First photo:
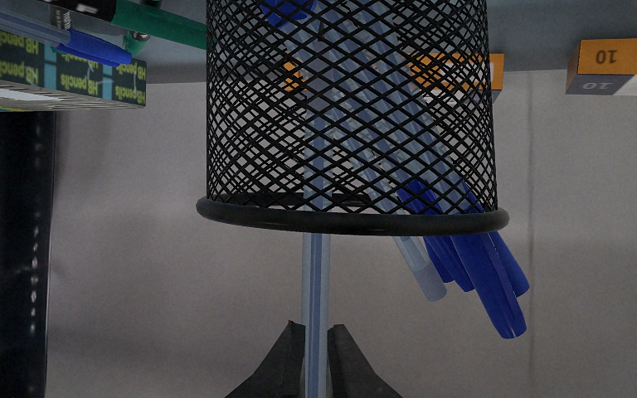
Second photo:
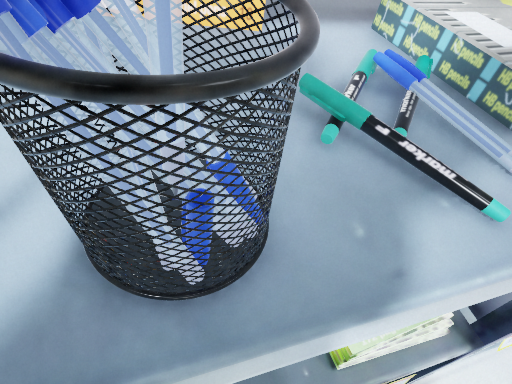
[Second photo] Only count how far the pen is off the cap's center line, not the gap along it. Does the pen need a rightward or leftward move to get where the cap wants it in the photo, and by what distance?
Rightward, 7.9 mm
